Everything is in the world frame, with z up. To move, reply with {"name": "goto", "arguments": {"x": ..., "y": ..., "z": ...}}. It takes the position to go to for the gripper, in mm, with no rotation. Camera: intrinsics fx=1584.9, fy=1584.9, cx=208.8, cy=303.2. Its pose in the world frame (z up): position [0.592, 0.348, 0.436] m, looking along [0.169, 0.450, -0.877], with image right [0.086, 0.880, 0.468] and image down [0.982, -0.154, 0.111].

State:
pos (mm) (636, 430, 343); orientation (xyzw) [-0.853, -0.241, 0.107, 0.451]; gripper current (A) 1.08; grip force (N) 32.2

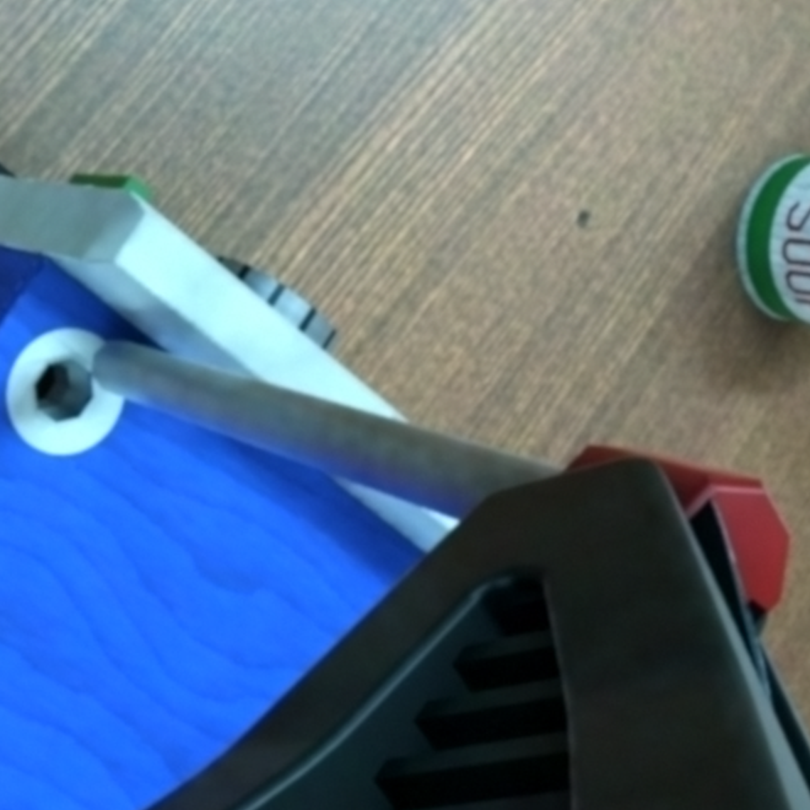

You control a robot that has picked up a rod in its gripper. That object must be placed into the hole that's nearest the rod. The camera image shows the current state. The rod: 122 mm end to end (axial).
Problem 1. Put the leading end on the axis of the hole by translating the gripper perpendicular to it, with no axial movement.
{"name": "goto", "arguments": {"x": 640, "y": 425, "z": 343}}

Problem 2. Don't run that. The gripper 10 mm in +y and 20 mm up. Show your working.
Now at (636, 430, 343)
Move by (0, 10, 20)
x: 636 + 0 = 636
y: 430 + 10 = 440
z: 343 + 20 = 363
So: {"name": "goto", "arguments": {"x": 636, "y": 440, "z": 363}}
